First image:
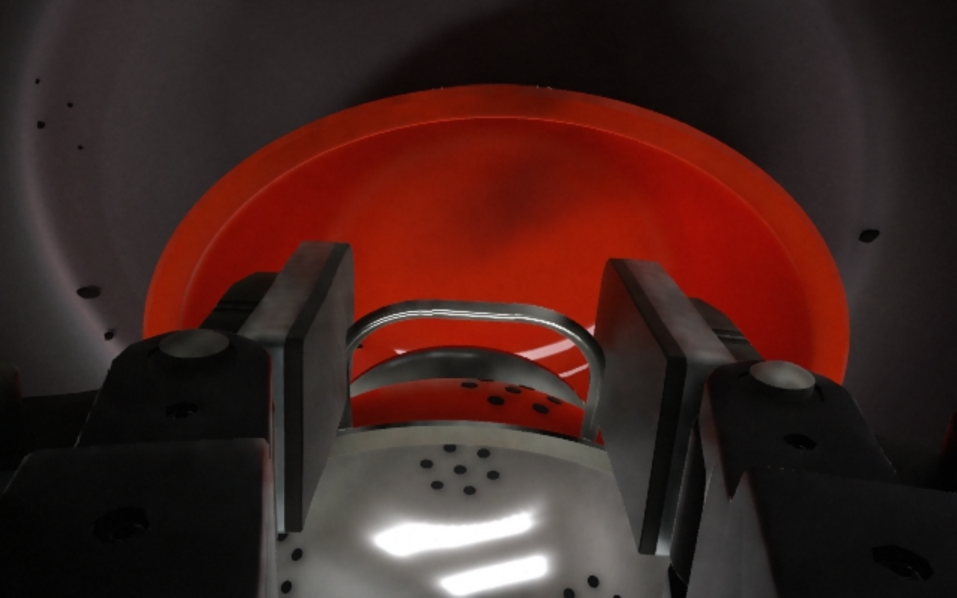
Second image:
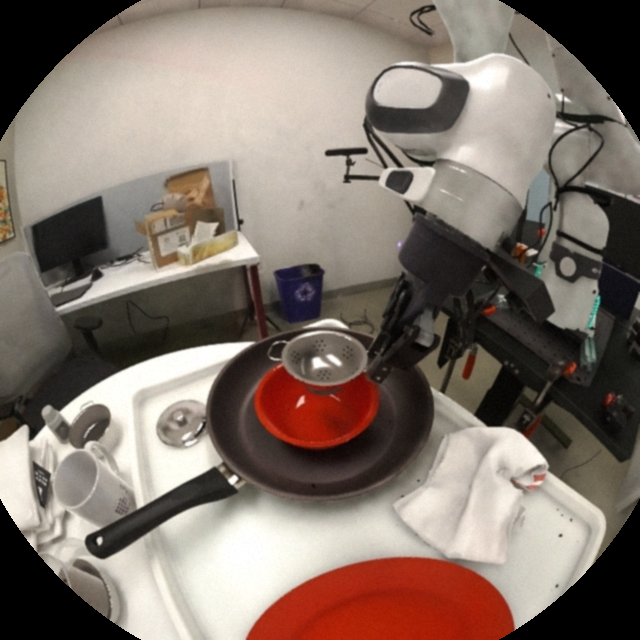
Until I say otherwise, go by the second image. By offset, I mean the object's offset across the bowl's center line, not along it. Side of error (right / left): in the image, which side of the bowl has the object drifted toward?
Right

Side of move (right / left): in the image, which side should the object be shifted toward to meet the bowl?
Left

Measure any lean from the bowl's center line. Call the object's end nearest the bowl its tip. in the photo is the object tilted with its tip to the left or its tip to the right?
left

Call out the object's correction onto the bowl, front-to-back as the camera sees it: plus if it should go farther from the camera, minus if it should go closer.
-6 mm
